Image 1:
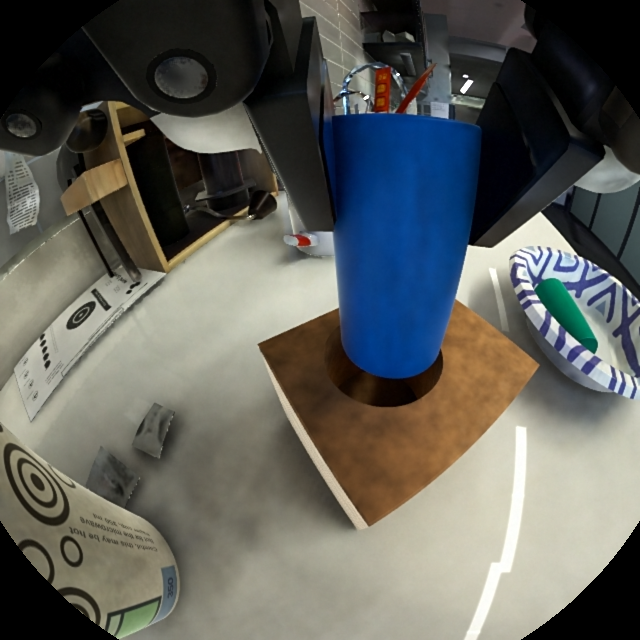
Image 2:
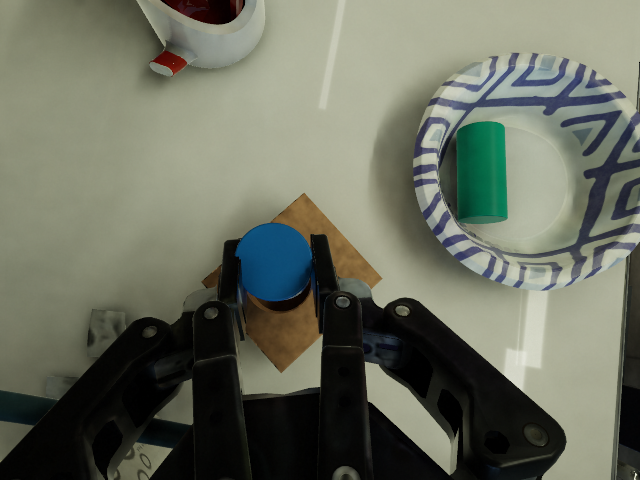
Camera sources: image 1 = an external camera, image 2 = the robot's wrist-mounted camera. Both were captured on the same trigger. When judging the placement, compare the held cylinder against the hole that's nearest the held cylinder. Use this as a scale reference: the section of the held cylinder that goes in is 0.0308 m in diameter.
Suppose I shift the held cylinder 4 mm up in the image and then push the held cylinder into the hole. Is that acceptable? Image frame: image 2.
No. That move goes the wrong way. Move the held cylinder 4 mm down in the image. Then push it straight in.
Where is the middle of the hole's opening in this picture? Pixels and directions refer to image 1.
(384, 352)
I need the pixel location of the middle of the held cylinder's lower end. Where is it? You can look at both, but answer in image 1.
(390, 338)
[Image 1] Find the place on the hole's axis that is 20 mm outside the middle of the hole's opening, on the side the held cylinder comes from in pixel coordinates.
(390, 300)
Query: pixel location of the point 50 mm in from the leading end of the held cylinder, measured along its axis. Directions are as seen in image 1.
(405, 162)
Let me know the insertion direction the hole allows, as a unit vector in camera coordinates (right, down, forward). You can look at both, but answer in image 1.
[0.09, 0.73, 0.68]
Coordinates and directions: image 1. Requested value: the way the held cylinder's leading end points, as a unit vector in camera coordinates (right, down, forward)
[0.09, 0.74, 0.67]
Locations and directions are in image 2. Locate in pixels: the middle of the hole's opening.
(278, 278)
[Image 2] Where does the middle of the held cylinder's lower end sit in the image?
(281, 270)
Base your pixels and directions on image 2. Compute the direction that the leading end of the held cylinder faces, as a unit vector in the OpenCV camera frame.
[-0.05, 0.15, 0.99]
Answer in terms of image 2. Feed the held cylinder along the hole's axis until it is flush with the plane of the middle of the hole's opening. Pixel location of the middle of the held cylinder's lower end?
(282, 270)
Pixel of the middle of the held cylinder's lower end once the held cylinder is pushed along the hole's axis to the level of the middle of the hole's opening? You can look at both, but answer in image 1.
(390, 343)
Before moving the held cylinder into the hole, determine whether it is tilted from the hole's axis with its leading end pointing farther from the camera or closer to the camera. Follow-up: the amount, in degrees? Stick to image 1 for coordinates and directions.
Closer, 1 degree
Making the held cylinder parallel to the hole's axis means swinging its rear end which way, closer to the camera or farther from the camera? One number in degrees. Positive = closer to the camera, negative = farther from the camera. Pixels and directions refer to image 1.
1
